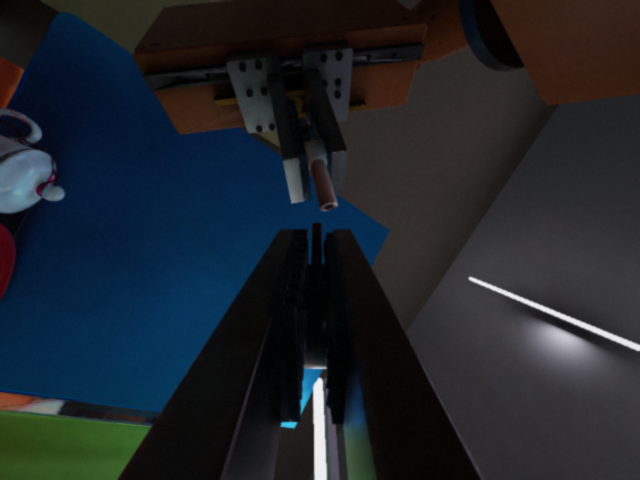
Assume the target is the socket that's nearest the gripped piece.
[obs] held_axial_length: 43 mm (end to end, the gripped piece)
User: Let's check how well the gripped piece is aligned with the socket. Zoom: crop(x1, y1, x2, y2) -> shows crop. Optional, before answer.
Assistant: crop(260, 190, 380, 310)
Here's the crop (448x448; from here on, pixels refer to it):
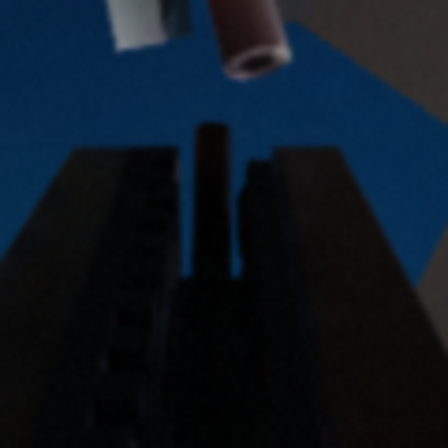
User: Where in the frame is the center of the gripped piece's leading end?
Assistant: x=212, y=126
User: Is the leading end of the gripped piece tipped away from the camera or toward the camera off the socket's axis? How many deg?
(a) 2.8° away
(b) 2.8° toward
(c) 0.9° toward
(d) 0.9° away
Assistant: a
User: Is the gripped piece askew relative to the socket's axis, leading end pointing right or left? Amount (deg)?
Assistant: 10.5° right
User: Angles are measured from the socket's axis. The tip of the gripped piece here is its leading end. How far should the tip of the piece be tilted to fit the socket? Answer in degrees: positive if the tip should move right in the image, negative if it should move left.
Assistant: -10.5°
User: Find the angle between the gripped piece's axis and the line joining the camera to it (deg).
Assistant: 64.3
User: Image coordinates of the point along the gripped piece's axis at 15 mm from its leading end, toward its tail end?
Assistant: x=211, y=287
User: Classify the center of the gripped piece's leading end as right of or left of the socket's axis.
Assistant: left
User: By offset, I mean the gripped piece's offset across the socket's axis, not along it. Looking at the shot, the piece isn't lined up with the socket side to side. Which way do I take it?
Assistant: Right
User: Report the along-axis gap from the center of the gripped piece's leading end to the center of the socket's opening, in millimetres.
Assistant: 6.0
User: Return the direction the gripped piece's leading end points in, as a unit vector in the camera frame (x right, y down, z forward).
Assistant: [0.00, -0.93, 0.37]
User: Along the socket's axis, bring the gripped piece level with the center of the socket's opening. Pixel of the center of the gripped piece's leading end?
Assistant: x=201, y=68
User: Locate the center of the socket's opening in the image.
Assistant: x=257, y=61
